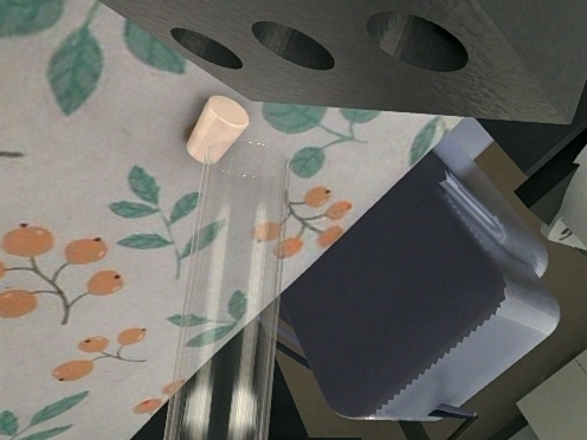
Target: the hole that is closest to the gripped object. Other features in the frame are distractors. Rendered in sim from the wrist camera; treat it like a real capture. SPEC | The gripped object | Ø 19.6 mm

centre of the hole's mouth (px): (293, 47)
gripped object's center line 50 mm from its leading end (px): (223, 383)
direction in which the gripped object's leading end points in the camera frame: [0.03, -0.93, 0.36]
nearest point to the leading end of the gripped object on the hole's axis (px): (246, 155)
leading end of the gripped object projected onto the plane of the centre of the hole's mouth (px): (294, 52)
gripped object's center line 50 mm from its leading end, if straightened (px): (158, 367)
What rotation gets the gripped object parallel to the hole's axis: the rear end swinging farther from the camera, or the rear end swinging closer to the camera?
farther
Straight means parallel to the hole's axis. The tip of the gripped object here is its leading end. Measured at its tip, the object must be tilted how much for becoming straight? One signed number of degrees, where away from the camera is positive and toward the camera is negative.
-16°
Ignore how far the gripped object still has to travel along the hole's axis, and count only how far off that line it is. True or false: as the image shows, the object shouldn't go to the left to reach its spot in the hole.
False
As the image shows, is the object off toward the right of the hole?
Yes
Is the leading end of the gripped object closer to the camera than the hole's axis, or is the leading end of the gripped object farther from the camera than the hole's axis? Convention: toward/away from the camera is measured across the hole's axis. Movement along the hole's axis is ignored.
farther
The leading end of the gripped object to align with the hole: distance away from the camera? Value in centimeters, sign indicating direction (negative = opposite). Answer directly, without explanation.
-0.29
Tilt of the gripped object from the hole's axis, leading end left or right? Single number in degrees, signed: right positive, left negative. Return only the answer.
-15
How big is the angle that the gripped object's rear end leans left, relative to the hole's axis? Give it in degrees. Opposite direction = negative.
-15
